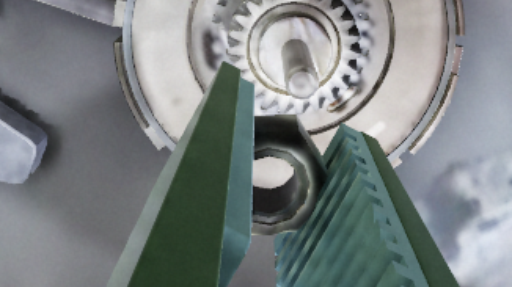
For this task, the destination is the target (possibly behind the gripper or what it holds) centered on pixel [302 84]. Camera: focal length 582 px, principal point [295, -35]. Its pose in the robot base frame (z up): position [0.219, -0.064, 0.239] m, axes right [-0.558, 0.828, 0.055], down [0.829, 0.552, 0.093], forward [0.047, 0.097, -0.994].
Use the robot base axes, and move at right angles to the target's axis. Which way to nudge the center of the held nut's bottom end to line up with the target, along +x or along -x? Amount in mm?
3.0 mm -x

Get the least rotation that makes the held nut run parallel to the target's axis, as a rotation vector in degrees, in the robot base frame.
[1, 0, 0]

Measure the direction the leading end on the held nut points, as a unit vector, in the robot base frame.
[-0.01, -0.02, -1.00]

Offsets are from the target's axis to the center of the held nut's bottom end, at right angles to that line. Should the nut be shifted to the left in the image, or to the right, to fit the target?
It should be shifted to the right.

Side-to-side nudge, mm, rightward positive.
9.0 mm

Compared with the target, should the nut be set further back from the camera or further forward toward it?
Further back

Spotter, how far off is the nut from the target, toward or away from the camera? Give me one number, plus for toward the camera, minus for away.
+3.8 mm
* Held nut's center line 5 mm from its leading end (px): [268, 176]
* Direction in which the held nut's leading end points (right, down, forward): [-0.07, -0.11, 0.99]
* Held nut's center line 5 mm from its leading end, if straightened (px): [268, 176]
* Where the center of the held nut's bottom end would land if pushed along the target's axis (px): [266, 74]
